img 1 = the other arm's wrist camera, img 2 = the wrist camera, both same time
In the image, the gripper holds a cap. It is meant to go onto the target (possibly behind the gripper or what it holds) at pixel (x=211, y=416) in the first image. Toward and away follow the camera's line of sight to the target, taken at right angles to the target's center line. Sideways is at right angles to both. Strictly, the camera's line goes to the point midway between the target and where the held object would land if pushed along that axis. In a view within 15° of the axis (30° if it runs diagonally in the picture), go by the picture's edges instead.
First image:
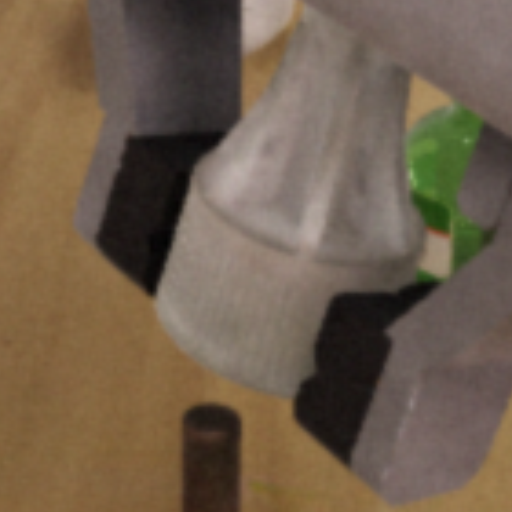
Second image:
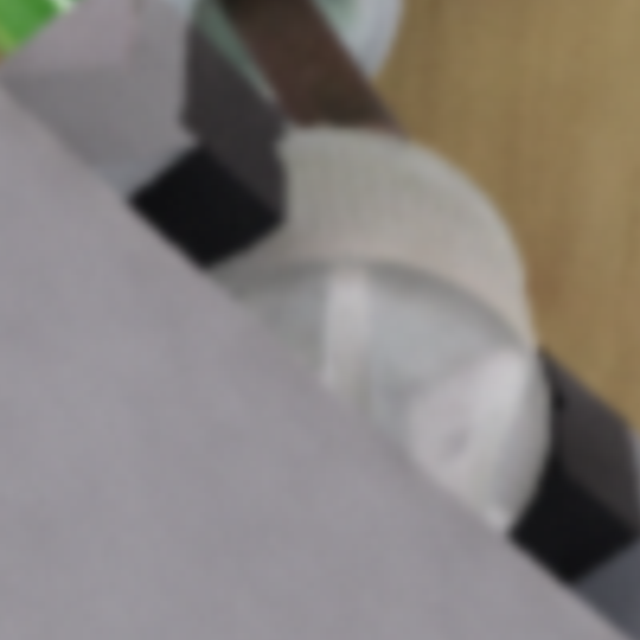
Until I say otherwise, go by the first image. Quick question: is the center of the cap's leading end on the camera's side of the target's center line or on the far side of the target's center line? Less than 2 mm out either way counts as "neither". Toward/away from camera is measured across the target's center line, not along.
far side
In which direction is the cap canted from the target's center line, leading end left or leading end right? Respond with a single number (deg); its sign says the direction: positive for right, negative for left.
-13
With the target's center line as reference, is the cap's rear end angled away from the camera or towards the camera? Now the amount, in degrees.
towards, 3°
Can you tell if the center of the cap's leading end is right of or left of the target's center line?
right
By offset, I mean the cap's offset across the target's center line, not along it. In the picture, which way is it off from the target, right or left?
right
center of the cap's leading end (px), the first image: [274, 329]
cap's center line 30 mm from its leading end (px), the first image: [339, 101]
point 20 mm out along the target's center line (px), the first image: [213, 257]
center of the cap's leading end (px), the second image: [314, 306]
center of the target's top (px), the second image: [374, 172]
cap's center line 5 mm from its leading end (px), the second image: [319, 344]
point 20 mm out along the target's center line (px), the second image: [471, 321]
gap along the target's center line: 8.8 mm
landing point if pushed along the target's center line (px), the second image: [278, 241]
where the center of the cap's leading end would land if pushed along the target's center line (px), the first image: [273, 398]
